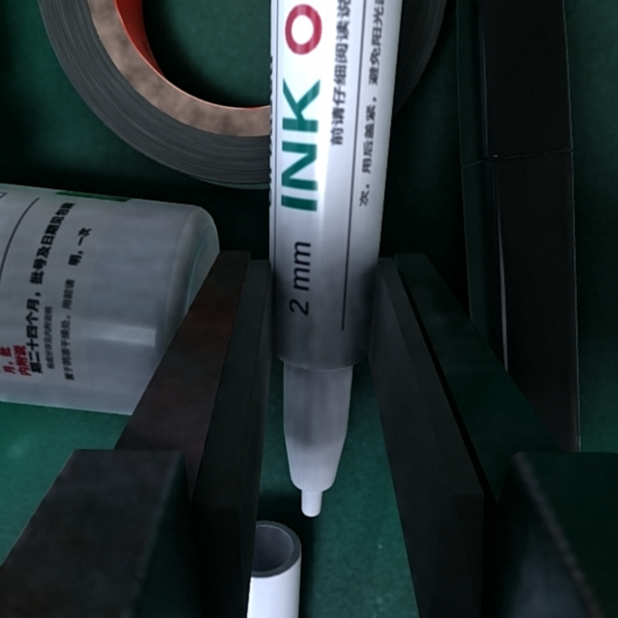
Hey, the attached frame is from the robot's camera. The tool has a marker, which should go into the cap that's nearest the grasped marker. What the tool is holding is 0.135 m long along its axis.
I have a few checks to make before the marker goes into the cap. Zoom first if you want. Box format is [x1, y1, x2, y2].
[130, 268, 480, 618]
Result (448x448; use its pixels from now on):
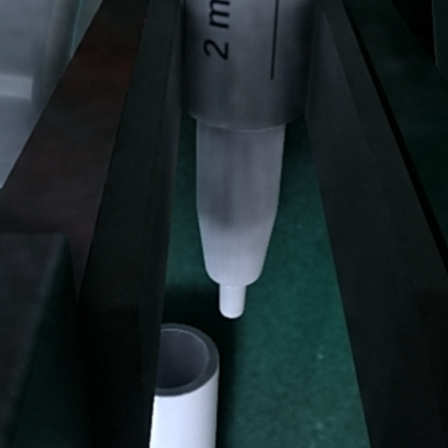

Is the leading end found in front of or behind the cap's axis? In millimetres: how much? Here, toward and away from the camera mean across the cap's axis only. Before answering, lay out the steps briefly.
Leading end at (231, 315), cap at (169, 357)
Gap along the axis ≈ 12.7 mm
Pushed straight in, it lands at (228, 390)
Its miss has a component of 32.5 px toward the viewer
Scale that way ≈ 5.39 px/mm
Offset = 32.5 / 5.39 = 6.0 mm
Answer: 6.0 mm in front

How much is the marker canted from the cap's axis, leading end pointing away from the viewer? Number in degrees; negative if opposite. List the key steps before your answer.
Leading end at (231, 315)
30 mm back along its center line: (241, 117)
If it were straight, that would be at (239, 108)
The difference has a component of 8.2 px toward the viewer
At about 3.48 px/mm, that's 8.2 / 3.48 = 2.4 mm
Its tail end leans asin(2.4 / 30) = 5° that way, so its leading end points away from the viewer
Answer: 5
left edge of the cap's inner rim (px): (131, 357)
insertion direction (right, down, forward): [-0.03, 0.95, 0.32]
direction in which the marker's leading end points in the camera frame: [-0.04, 0.92, 0.39]
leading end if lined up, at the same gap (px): (169, 285)
